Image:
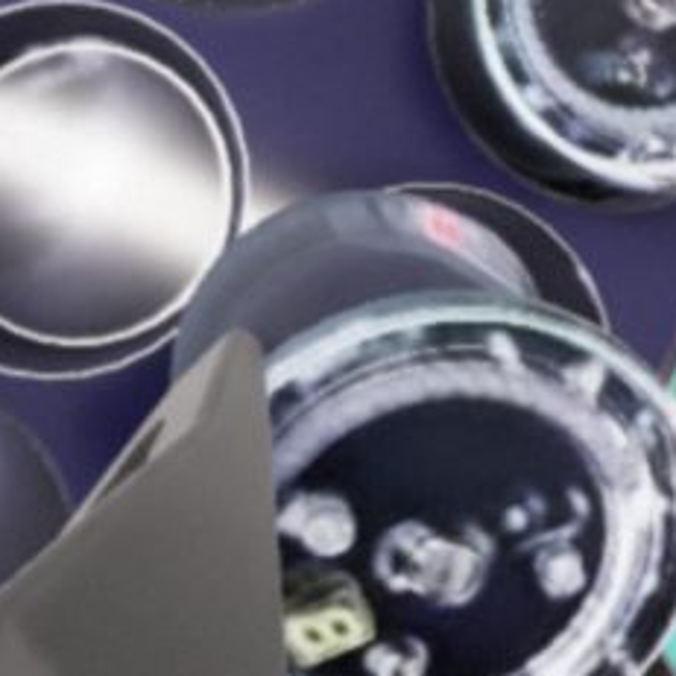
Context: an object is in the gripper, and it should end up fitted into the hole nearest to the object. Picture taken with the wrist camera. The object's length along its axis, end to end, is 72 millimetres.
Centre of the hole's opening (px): (434, 371)
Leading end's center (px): (359, 372)
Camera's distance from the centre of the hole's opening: 20.2 cm
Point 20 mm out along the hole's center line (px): (457, 388)
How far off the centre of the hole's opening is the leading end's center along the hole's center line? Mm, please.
Can't tell exactly when looking along the axis: probably 0 to 14 mm. A side view would help.
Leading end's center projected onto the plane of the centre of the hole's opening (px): (353, 365)
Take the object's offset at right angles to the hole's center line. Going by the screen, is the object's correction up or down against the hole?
The correction is down on the screen.
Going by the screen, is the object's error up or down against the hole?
The error is up on the screen.
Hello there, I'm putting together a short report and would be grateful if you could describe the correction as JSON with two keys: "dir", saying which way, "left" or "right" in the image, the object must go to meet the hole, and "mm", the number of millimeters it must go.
{"dir": "right", "mm": 16.5}
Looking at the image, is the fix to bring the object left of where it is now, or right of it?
The fix is to bring it right.
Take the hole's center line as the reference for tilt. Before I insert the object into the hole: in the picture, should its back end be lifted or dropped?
Lifted
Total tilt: 12°
